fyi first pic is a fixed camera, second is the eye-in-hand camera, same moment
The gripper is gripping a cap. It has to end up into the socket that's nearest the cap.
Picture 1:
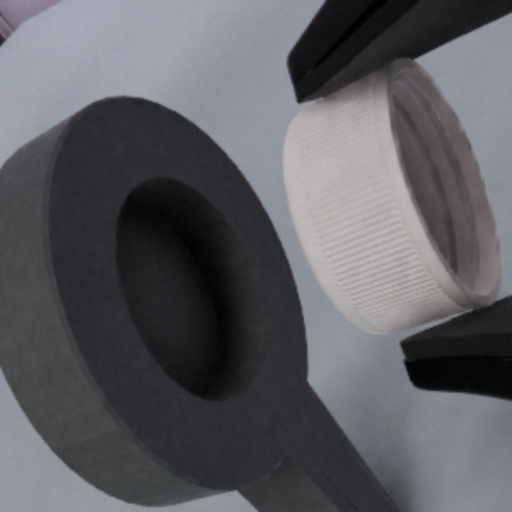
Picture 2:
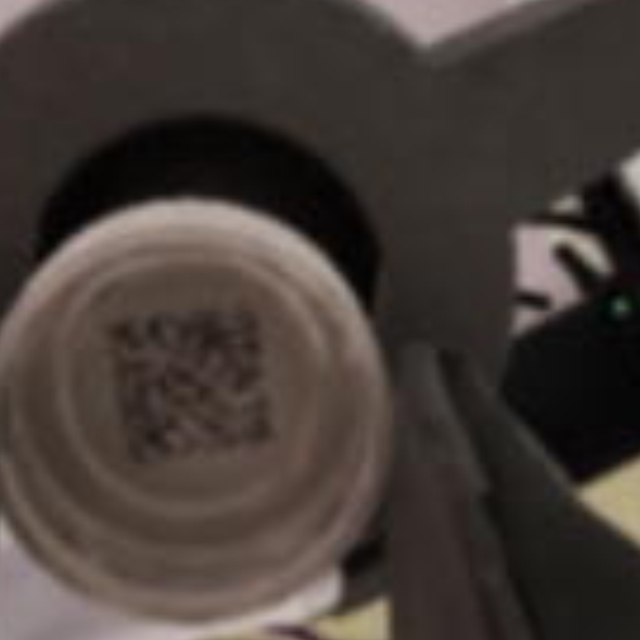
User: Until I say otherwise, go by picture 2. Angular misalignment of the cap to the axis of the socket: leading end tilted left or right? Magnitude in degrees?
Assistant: 0°
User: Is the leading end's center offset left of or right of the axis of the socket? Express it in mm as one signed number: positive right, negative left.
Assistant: 0
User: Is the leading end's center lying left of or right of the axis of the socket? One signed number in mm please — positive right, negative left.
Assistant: 0
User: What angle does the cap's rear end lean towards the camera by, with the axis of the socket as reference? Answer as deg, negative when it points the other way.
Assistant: +3
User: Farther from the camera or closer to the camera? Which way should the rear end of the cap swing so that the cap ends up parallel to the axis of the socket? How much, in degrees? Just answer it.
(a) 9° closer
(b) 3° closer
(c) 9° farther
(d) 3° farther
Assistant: d
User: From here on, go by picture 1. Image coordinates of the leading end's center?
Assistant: (340,225)
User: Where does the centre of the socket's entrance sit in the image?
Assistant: (195,288)
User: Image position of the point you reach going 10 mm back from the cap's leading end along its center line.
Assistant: (416,194)
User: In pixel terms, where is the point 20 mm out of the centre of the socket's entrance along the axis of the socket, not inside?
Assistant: (319,237)
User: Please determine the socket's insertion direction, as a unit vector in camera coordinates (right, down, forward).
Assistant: [-0.72, 0.24, 0.65]
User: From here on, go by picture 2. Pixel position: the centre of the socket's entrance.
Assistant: (204,295)
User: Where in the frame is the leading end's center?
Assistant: (191,380)
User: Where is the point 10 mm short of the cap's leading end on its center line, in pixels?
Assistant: (187,416)
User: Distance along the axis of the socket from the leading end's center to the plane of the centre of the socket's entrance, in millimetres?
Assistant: 23 mm
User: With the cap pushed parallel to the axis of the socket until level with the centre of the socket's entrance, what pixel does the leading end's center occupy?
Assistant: (200,297)
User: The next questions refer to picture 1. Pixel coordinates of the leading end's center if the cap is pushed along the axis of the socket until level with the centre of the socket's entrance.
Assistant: (193,285)
